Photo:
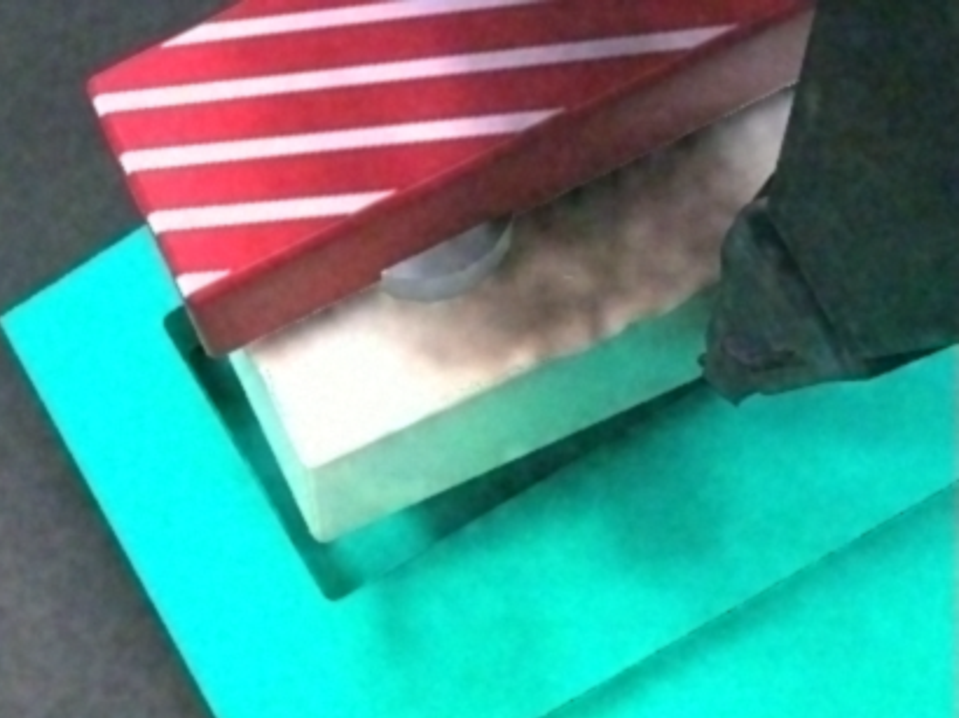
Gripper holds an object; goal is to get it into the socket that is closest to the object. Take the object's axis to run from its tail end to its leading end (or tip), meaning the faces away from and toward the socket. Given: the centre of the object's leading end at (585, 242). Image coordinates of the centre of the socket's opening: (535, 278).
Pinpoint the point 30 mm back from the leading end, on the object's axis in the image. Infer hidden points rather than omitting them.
(618, 31)

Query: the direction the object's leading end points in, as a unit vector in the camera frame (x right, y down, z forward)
[0.20, 0.28, 0.94]

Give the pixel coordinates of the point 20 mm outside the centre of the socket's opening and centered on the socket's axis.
(543, 196)

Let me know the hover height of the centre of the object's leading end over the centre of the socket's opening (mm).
12.0 mm

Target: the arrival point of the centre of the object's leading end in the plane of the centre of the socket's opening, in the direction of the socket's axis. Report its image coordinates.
(577, 287)

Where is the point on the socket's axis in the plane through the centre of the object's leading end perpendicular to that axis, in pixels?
(540, 231)

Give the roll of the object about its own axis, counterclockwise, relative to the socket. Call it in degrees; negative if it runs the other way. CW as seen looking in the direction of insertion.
-5.7

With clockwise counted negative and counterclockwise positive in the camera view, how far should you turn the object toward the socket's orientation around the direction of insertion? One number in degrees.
+5.7°

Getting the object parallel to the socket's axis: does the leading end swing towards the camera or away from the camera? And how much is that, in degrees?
Away, 7.4°

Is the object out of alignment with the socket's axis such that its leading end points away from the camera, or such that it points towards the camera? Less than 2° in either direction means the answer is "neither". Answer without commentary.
Towards

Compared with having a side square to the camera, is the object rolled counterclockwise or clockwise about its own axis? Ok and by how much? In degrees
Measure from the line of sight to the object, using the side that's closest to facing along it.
Counterclockwise, 34.2°

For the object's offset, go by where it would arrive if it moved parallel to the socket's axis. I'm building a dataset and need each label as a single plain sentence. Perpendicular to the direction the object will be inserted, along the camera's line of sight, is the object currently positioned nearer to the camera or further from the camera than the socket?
It is positioned nearer to the camera.

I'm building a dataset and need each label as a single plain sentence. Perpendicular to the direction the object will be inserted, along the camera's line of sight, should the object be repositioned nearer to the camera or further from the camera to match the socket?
It should be repositioned further from the camera.

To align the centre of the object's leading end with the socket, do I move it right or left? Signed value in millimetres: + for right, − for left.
-4.3

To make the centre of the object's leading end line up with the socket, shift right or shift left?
Left
